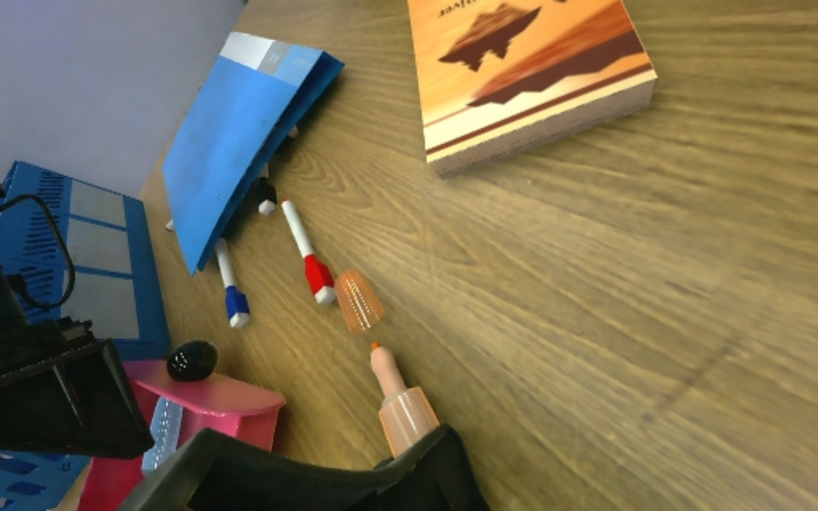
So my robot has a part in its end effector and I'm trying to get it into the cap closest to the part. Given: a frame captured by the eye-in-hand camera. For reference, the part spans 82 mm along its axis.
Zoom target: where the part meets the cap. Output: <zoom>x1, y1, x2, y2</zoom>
<zoom>290, 280, 450, 440</zoom>
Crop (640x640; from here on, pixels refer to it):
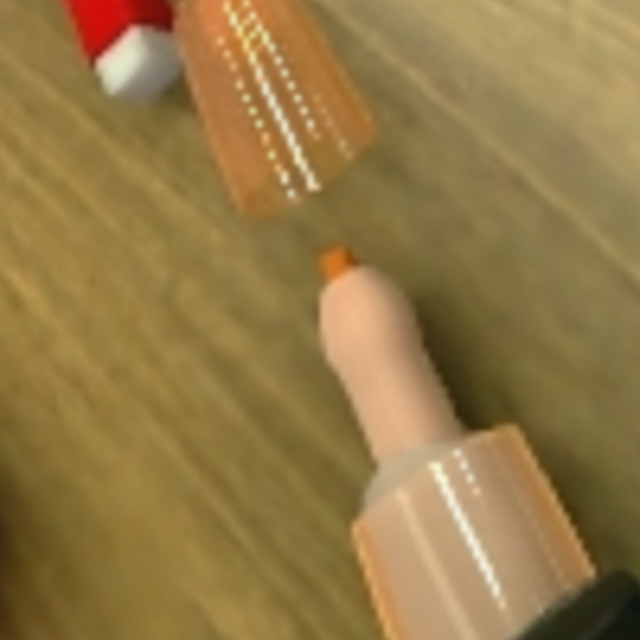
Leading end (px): (332, 248)
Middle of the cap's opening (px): (307, 171)
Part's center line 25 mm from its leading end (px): (405, 414)
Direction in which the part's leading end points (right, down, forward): [-0.45, -0.71, 0.54]
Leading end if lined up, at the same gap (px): (345, 248)
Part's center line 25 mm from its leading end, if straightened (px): (411, 412)
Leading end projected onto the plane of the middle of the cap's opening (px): (294, 170)
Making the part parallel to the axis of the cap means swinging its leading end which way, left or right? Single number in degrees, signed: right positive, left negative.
-1.6
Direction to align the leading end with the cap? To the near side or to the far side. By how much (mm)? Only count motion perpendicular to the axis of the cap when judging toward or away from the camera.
Hard to tell from this view: somewhere between 0 mm and 11 mm to the far side. A closer look or another angle would help.
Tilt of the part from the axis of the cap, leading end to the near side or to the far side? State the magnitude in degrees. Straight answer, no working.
Far side, 2.1°
